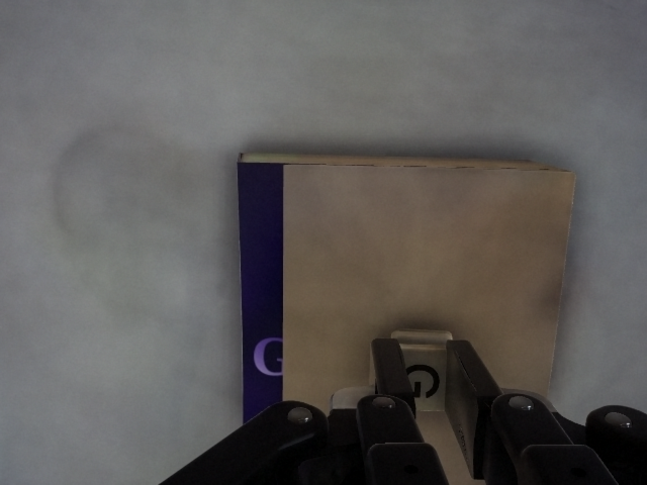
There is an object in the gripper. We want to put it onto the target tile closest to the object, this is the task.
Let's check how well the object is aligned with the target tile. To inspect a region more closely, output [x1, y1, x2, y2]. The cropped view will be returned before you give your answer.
[380, 280, 520, 420]
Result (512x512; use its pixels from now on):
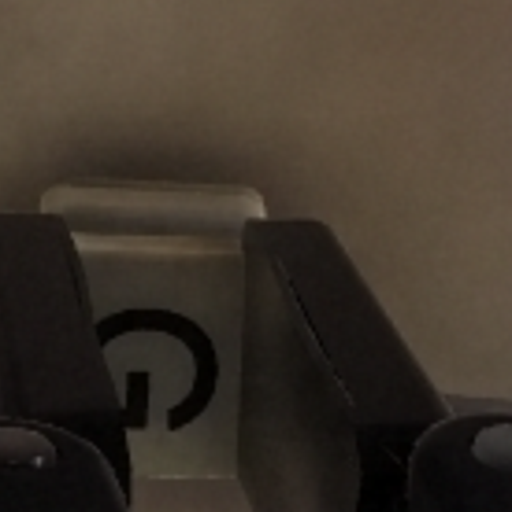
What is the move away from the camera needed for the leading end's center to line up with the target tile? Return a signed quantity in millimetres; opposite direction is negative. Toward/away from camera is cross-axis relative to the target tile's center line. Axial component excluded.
1.6
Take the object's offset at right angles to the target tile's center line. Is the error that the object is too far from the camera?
No
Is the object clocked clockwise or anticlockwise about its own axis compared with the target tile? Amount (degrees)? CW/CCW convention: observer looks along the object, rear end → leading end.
0 degrees
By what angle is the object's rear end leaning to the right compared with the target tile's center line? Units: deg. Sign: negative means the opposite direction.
5
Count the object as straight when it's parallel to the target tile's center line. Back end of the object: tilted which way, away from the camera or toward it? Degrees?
Toward the camera, 5°
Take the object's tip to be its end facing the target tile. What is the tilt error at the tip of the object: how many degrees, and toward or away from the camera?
5° away from the camera
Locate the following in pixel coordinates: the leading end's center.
x=129, y=344
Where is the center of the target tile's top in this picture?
x=149, y=314
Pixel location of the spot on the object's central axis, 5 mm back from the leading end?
x=139, y=368
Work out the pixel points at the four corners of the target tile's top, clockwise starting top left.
x=43, y=205, x=272, y=217, x=253, y=421, x=30, y=408
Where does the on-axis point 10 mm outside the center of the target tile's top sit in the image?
x=161, y=370
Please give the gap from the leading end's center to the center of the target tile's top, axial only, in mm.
7.9 mm
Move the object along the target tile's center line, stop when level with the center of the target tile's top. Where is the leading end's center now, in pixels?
x=121, y=302
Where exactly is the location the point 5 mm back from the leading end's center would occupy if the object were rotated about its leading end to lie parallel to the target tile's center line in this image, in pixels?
x=135, y=373
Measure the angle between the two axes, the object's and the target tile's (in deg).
7 degrees
